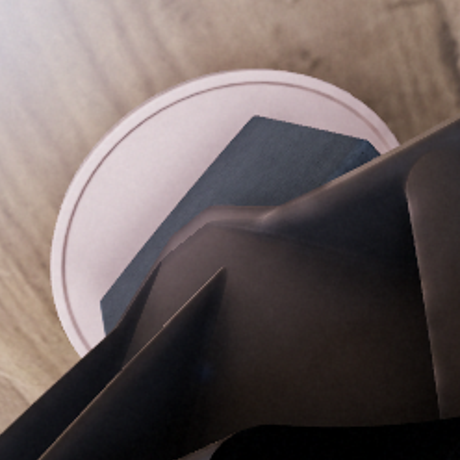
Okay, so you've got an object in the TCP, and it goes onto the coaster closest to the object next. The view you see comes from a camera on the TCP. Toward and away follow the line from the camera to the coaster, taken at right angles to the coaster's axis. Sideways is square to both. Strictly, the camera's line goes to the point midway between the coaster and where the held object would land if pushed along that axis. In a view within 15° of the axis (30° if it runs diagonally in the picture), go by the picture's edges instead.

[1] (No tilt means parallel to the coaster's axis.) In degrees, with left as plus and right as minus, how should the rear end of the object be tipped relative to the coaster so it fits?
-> +5°
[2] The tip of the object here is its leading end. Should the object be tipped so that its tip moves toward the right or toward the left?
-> Its tip should move toward the right.
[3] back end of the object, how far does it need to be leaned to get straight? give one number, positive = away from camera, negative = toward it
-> +9°
